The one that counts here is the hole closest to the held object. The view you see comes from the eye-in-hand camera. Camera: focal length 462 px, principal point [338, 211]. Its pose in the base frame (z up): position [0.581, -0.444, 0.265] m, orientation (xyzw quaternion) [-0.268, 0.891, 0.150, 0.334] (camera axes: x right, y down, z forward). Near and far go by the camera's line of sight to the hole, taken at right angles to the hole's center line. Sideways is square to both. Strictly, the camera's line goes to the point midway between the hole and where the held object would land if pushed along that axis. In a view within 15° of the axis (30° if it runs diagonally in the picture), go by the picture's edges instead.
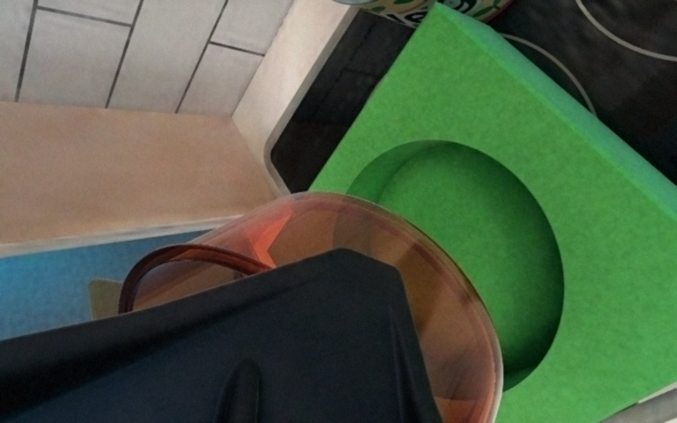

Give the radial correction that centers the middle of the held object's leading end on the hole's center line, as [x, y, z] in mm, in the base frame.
[4.4, -7.8, 0.0]
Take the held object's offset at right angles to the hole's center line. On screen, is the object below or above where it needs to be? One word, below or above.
below
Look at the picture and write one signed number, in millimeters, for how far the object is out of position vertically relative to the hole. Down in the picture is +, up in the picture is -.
+8 mm
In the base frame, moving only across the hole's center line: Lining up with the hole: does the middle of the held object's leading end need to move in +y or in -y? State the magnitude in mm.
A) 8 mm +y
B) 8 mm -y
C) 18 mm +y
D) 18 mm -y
B
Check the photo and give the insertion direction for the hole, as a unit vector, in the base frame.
[0.00, 0.00, -1.00]
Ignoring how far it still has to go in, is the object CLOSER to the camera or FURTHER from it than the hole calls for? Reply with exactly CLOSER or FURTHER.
FURTHER
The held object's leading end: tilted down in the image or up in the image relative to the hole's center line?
Up
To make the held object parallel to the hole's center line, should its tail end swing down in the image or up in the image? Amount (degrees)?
Up, 19 degrees
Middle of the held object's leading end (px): [352, 327]
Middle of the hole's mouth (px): [426, 270]
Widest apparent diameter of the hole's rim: 267 px
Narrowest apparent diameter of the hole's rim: 222 px
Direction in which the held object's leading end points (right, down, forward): [0.53, -0.38, 0.76]
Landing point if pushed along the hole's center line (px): [425, 297]
